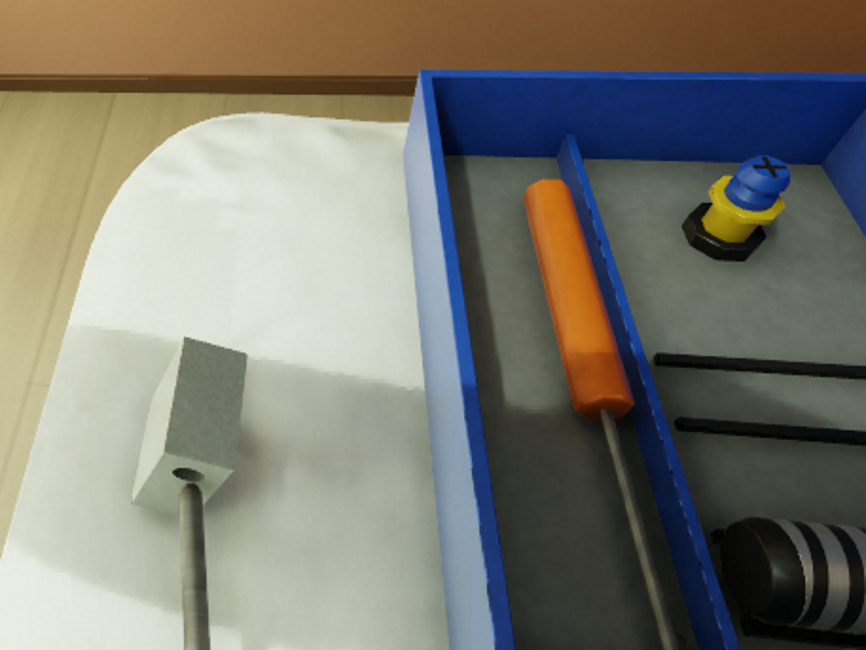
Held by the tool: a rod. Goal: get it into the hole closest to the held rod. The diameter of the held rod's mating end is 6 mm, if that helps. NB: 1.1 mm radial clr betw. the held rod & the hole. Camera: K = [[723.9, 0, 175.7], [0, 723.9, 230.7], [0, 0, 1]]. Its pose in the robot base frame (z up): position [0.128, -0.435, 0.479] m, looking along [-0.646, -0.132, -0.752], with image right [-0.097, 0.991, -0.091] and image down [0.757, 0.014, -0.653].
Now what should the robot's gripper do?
Swing the rod's back end 11° left, pivoting on its leading end. Move the rod 1 mm left and 6 mm toward the camera. Then slide it straight in.

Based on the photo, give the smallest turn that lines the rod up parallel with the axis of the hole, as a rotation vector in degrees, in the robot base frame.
[0, -1, -11]

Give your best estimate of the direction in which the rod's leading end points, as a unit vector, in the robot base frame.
[-0.99, -0.13, 0.02]

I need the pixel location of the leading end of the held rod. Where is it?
(190, 485)

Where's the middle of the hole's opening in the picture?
(188, 474)

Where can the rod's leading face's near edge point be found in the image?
(190, 481)

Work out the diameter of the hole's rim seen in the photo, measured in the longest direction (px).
33 px

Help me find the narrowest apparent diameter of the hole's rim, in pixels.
12 px

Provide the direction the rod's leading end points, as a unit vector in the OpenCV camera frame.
[-0.03, -0.76, 0.64]

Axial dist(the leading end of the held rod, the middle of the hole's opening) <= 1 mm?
Yes

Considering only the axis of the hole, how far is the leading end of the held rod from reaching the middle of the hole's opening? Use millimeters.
1 mm

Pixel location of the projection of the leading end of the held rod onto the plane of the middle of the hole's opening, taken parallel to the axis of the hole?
(190, 483)
